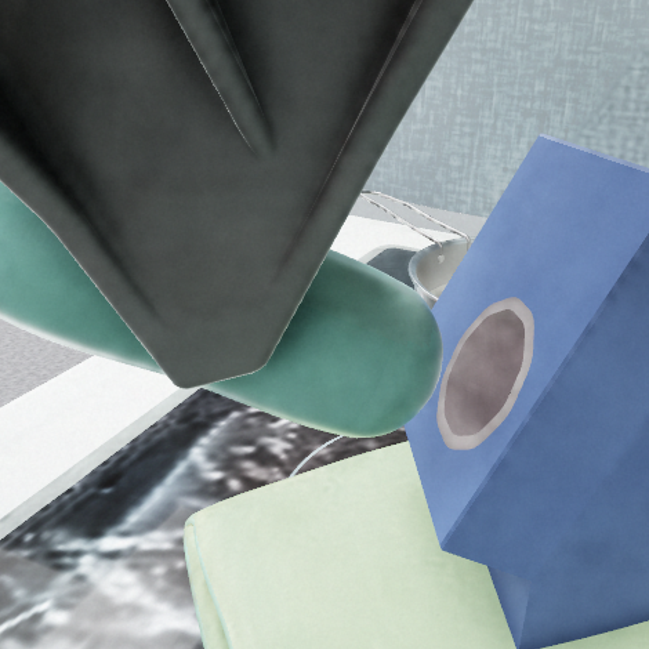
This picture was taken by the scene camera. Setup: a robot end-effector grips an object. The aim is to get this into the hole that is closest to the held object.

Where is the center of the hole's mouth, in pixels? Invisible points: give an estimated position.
(482, 370)
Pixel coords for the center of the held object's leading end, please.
(432, 380)
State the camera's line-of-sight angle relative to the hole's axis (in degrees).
62°
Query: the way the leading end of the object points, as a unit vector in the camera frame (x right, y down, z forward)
[0.86, 0.40, 0.31]
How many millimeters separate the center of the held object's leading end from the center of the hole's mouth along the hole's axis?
16 mm
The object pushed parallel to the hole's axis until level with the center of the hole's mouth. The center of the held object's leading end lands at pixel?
(511, 415)
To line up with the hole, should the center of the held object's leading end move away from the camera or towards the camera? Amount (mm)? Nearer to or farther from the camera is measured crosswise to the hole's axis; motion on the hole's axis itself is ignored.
Away, 17 mm
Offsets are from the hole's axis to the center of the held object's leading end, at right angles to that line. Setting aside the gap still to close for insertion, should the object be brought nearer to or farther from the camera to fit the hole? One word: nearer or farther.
farther
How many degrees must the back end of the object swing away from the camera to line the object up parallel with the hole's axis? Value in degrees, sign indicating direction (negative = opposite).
-2
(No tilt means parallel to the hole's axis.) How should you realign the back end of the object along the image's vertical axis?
Tilt it up
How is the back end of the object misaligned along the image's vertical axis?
Tilted down
